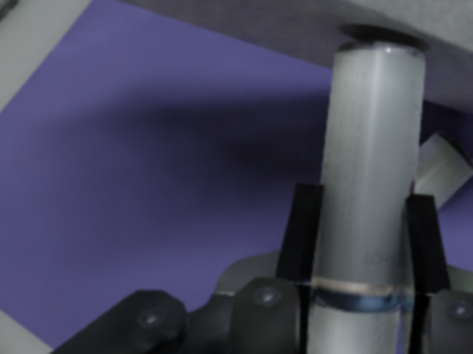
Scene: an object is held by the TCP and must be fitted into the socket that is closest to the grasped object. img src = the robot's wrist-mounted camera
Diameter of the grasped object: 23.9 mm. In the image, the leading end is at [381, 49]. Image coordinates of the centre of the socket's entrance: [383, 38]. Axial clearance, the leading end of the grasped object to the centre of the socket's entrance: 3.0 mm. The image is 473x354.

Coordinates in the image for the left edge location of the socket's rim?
[337, 28]

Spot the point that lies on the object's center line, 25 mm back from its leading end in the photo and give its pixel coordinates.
[371, 144]

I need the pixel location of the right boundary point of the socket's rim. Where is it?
[430, 48]

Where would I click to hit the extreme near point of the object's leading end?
[383, 39]

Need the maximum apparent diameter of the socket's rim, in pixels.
95

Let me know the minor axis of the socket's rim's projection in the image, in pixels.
19

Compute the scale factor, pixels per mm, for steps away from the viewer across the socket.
0.8

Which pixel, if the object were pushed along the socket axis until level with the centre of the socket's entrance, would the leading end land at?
[383, 38]

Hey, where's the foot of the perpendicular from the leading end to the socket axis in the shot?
[381, 49]

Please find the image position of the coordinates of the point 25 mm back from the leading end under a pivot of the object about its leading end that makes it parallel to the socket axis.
[360, 142]

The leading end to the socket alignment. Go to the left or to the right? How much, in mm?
0.1 mm right

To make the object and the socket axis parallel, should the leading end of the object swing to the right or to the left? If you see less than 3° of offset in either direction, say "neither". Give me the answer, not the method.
Right

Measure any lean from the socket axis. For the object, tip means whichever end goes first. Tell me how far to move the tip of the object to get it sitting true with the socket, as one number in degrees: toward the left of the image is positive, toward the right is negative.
-7°

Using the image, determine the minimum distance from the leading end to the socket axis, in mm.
0.6
